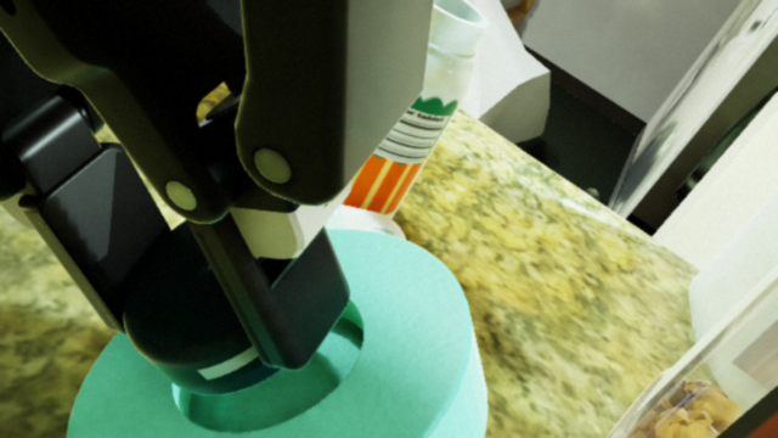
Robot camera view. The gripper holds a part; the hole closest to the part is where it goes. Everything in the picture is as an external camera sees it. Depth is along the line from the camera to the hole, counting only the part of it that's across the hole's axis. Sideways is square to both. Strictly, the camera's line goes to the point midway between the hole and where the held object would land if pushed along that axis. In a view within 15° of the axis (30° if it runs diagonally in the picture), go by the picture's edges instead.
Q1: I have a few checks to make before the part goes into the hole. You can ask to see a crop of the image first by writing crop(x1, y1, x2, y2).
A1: crop(40, 8, 470, 438)
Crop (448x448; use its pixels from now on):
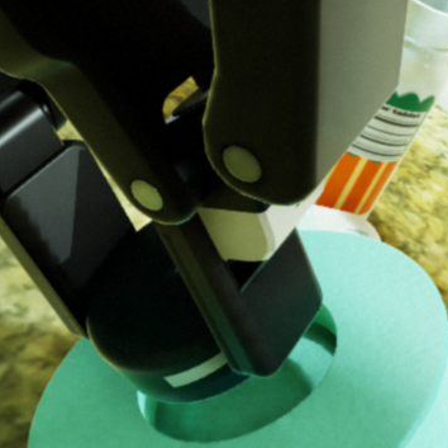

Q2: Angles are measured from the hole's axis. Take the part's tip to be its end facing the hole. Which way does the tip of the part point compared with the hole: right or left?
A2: Right

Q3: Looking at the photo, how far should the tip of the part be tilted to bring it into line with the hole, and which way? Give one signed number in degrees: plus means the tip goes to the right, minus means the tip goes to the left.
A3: -10.3°
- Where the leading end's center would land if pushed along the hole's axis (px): (224, 339)

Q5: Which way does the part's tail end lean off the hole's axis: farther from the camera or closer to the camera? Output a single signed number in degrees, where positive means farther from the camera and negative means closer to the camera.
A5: -7.7

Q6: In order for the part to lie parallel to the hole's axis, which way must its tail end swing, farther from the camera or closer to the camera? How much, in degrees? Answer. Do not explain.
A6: Farther, 7.7 degrees
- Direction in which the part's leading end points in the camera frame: [0.32, 0.66, 0.68]
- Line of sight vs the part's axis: 47.4 degrees
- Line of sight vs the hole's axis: 50.3 degrees
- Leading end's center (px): (212, 314)
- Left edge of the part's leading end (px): (125, 369)
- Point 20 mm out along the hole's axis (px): (202, 281)

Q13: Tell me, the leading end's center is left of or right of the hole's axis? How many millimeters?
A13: Left, 0.9 mm
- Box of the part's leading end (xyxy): [123, 238, 303, 404]
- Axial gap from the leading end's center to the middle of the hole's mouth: 7.3 mm
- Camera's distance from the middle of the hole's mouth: 14.7 cm
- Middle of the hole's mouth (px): (237, 356)

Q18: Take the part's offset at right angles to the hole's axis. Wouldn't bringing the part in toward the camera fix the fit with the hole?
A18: Yes

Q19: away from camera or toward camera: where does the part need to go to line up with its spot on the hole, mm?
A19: toward camera, 6.8 mm
